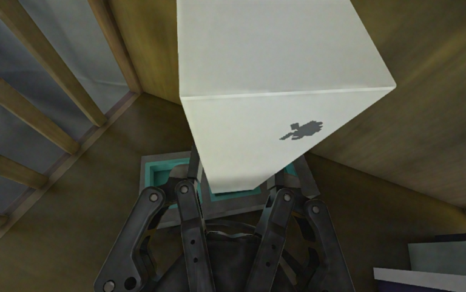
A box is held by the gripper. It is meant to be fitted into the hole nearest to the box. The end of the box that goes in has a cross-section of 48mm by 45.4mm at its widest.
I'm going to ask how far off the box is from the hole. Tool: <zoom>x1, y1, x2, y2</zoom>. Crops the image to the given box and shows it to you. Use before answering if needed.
<zoom>130, 0, 370, 240</zoom>
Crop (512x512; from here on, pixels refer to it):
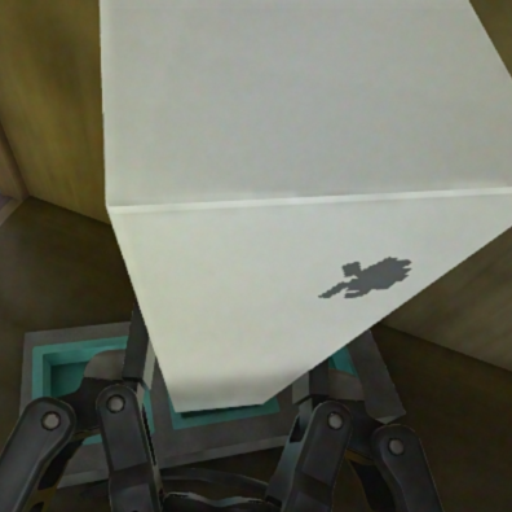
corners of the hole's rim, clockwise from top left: (168,338), (249,329), (268,404), (179,419)
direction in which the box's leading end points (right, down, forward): [-0.07, 0.36, 0.93]
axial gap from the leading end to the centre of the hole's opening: 5.2 mm
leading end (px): (214,365)
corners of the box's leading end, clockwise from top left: (167,329), (251,322), (263,403), (172,412)
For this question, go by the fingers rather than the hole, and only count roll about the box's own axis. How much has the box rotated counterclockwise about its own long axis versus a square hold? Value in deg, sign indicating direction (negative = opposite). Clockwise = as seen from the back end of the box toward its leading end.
10
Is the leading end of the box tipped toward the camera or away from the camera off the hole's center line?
away
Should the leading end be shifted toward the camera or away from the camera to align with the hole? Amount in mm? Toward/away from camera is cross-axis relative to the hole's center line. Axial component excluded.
toward, 0.2 mm
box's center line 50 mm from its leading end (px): (221,339)
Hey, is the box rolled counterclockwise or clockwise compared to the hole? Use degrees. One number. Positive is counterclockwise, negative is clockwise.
-4
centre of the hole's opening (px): (217,370)
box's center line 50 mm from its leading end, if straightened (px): (227,320)
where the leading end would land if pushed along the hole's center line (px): (213,369)
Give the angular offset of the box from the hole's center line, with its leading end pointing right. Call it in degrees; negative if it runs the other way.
0
